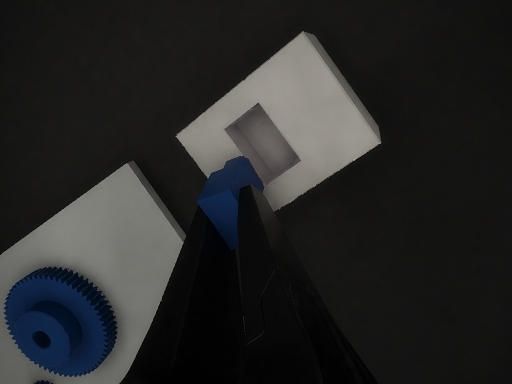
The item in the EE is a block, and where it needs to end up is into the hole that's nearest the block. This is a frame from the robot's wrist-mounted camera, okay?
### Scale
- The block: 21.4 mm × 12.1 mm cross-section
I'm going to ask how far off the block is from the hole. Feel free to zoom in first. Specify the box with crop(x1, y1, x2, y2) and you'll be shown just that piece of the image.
crop(140, 70, 380, 310)
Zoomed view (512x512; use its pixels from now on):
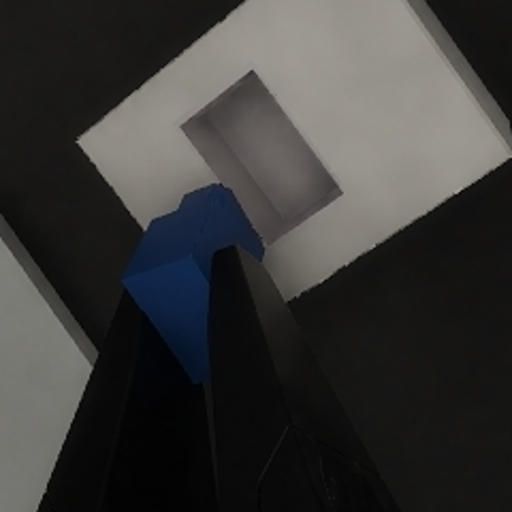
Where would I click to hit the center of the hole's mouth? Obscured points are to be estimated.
(260, 159)
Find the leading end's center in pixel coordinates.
(228, 226)
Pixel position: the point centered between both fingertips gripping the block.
(194, 277)
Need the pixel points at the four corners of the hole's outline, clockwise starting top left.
(179, 126), (253, 68), (344, 193), (268, 246)
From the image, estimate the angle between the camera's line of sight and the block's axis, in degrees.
35°
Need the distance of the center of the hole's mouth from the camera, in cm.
15.9 cm
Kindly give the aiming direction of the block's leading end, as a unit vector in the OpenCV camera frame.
[0.18, -0.56, 0.81]
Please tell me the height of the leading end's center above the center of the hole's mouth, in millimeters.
4.1 mm
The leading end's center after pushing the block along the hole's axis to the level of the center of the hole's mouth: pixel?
(234, 220)
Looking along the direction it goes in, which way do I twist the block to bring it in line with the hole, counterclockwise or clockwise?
Twist it 14° counterclockwise.
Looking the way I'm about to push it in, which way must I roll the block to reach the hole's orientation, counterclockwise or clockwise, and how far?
Counterclockwise, 14°.
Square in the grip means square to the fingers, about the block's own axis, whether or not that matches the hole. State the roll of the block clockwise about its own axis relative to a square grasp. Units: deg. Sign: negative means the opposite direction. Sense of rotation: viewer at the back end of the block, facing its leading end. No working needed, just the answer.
1
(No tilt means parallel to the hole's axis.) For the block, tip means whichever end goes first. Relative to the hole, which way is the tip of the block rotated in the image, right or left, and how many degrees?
Left, 2 degrees
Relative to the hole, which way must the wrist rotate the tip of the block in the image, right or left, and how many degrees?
Right, 2 degrees
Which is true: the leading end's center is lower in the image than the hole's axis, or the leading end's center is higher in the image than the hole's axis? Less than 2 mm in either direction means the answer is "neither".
Lower
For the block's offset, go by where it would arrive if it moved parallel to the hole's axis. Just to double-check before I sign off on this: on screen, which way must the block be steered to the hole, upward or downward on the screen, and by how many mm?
Upward, 10.9 mm
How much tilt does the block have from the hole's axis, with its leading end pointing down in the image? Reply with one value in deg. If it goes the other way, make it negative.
-17
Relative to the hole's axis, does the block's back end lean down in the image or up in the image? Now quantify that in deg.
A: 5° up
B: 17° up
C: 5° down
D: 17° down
D
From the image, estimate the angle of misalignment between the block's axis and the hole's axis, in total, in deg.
17°
